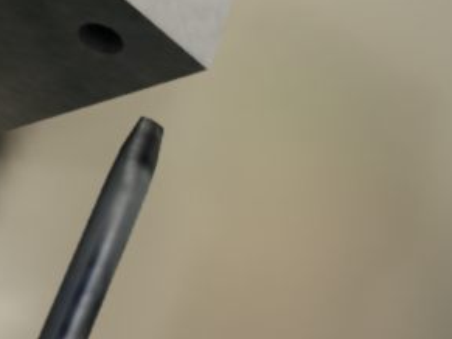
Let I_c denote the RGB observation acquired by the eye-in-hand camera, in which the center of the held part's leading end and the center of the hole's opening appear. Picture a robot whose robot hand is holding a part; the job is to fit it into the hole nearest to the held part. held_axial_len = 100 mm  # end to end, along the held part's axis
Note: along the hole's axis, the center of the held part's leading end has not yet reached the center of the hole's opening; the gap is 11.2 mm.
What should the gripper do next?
Tilt the part's tail end 4 degrees right, pivoting on its leading end. Move the part 9.7 mm left and 4.0 mm to the far side. Then guide it straight in.
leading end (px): (152, 123)
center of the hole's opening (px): (100, 39)
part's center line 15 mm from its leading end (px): (106, 230)
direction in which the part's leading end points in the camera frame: [0.38, -0.85, 0.38]
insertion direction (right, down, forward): [0.31, -0.87, 0.38]
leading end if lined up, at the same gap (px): (73, 110)
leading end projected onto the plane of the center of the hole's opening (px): (178, 48)
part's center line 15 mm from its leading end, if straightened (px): (115, 234)
